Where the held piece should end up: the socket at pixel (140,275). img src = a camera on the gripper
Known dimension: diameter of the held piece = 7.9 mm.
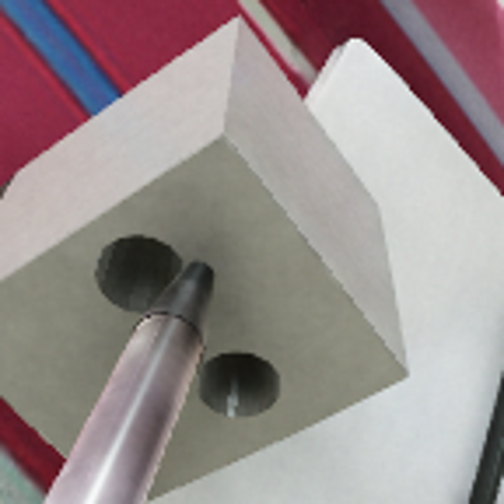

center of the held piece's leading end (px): [200, 271]
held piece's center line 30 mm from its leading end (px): [134, 417]
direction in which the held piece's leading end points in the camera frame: [0.23, -0.42, 0.88]
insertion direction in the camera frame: [0.11, -0.51, 0.86]
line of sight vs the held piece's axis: 30°
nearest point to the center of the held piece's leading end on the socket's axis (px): [139, 280]
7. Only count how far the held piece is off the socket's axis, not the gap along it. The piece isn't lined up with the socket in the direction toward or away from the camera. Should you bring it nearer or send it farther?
Farther
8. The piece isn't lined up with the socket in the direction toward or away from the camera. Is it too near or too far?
Too near
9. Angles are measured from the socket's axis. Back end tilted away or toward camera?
toward
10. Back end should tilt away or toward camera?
away
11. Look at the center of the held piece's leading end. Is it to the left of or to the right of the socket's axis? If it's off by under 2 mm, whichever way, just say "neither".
right
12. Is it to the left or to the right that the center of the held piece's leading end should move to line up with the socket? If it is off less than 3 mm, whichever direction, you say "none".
left
